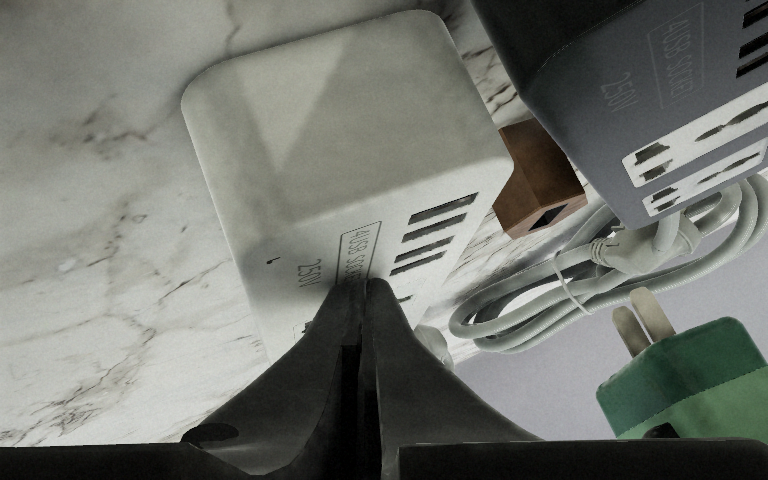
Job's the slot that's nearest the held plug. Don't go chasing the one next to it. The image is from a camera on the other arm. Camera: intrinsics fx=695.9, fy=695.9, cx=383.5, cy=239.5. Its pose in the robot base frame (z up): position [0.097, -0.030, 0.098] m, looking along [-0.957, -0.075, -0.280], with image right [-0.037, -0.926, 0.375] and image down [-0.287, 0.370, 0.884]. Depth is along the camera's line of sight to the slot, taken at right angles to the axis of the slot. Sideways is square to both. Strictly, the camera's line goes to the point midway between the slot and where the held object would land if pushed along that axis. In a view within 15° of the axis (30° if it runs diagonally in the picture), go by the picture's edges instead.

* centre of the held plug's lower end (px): [626, 298]
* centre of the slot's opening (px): [547, 217]
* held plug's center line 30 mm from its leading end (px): [687, 404]
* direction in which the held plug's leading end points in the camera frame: [-0.35, -0.84, 0.41]
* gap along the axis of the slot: 28.1 mm
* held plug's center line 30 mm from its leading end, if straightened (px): [682, 406]
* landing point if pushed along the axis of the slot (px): [578, 206]

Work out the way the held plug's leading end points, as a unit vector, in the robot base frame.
[-0.14, -0.01, -0.99]

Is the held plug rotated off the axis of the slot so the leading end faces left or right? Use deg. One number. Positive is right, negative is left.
-2

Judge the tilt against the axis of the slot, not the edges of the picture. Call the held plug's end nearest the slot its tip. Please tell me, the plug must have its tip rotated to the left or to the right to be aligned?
To the right.

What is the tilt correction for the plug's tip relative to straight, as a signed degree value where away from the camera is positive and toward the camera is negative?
-8°

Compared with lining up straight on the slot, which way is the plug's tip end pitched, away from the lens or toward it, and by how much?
Away from the lens, 8°

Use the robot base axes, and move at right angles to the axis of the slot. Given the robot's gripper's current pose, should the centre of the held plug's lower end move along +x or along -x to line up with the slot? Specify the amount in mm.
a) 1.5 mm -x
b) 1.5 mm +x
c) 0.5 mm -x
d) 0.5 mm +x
b

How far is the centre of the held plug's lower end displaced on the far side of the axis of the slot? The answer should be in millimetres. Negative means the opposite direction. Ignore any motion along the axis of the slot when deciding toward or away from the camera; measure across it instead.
4.7

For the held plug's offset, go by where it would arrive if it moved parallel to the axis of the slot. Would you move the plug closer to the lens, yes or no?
Yes

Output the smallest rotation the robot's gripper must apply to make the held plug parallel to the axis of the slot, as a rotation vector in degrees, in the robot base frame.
[1, -8, 0]

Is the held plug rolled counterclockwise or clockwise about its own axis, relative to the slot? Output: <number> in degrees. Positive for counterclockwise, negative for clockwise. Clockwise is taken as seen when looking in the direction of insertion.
1

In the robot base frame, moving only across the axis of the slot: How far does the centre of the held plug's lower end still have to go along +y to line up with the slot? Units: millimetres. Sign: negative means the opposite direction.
9.8
